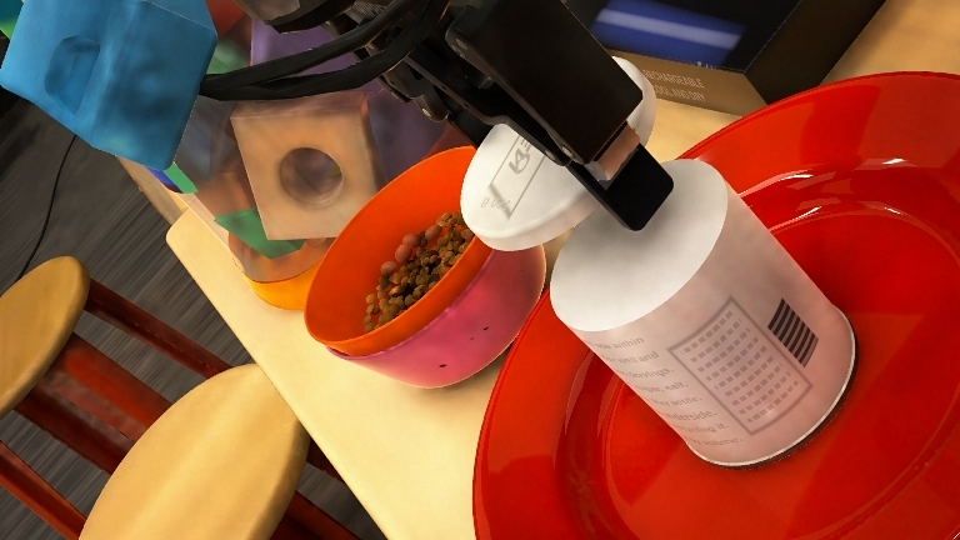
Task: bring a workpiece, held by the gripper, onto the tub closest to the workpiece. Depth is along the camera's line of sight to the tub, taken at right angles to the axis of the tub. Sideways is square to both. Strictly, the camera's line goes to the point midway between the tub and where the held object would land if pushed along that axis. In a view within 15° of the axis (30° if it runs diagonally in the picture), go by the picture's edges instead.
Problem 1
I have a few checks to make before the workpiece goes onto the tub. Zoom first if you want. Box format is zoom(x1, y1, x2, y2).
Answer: zoom(340, 30, 730, 420)
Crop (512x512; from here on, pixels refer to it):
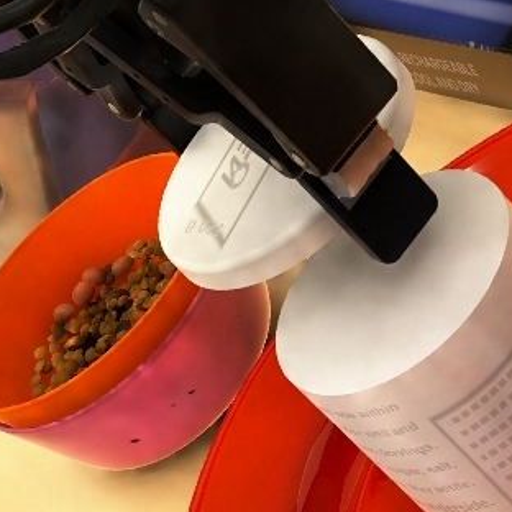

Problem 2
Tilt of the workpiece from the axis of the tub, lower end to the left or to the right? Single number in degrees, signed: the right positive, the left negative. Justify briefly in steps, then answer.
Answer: Lower end at x=292, y=169
10 mm back along its center line: x=268, y=145
If it were straight, that would be at x=268, y=145
The difference has a component of 0.6 px to the left
At about 3.86 px/mm, that's 0.6 / 3.86 = 0.2 mm
Its rear end leans asin(0.2 / 10) = 1° that way, so its lower end points to the right
So: 1

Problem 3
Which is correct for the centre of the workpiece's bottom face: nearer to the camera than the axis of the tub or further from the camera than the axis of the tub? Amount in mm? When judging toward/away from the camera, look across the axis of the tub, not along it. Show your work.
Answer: Lower end at x=292, y=169, tub at x=387, y=278
Gap along the axis ≈ 29.5 mm
Pushed straight on, it lands at x=357, y=238
Its miss has a component of 50.0 px further from the camera
Scale that way ≈ 2.04 px/mm
Offset = 50.0 / 2.04 = 24.5 mm
So: 24.5 mm further

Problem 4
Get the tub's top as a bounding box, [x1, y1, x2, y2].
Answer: [275, 169, 507, 395]

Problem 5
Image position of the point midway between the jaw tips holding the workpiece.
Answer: x=347, y=226

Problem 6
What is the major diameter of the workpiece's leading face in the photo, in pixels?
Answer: 303

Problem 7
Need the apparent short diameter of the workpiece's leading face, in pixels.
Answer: 149

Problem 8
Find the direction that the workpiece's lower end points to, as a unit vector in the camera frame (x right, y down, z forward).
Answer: [0.64, 0.58, 0.50]

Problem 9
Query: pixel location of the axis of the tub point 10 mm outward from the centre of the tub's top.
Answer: x=365, y=255
